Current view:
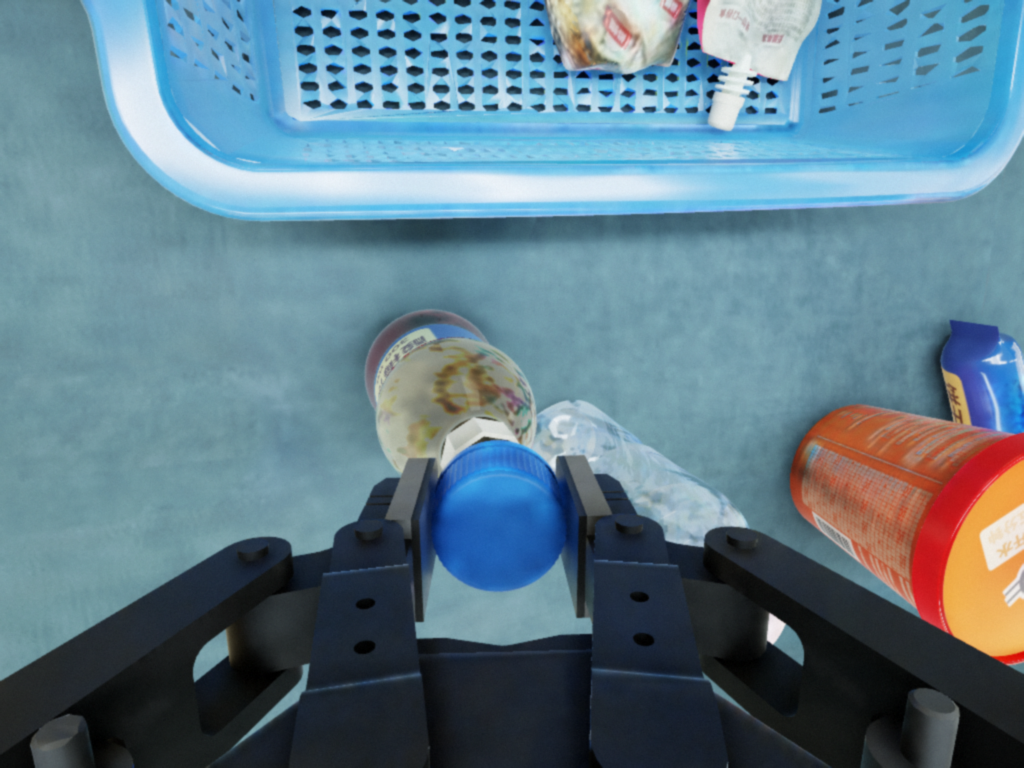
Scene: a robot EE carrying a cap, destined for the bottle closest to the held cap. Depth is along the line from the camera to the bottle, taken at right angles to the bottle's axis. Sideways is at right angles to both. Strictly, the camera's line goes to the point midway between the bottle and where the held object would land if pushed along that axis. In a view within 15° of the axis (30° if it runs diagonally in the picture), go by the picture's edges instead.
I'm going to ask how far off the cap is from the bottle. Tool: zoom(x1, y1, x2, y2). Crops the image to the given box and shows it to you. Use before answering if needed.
zoom(370, 380, 590, 600)
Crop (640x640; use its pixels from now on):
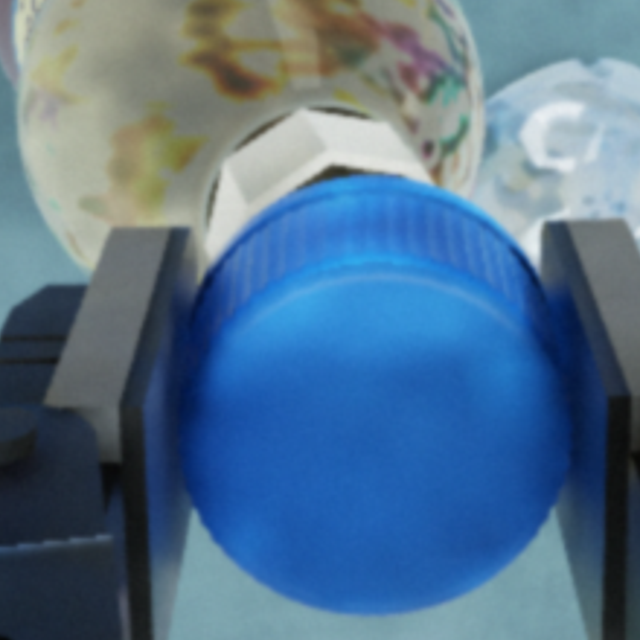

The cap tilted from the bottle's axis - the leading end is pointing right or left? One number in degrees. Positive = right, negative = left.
10.3

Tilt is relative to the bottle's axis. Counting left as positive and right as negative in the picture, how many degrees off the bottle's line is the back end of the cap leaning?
10.3°

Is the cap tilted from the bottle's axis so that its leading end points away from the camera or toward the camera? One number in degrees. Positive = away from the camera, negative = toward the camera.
5.5

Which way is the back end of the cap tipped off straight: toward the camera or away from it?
The back end is tipped toward the camera.

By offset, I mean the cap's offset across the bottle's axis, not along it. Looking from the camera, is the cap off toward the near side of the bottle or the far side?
Near side

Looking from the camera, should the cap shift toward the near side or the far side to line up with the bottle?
Far side
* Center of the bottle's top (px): [348, 267]
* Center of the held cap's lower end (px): [370, 348]
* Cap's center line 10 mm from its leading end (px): [373, 400]
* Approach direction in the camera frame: [-0.25, -0.23, 0.94]
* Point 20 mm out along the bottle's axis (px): [396, 345]
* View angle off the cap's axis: 23.8°
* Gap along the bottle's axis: 30.7 mm
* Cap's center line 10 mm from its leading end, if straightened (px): [399, 398]
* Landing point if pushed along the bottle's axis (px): [300, 225]
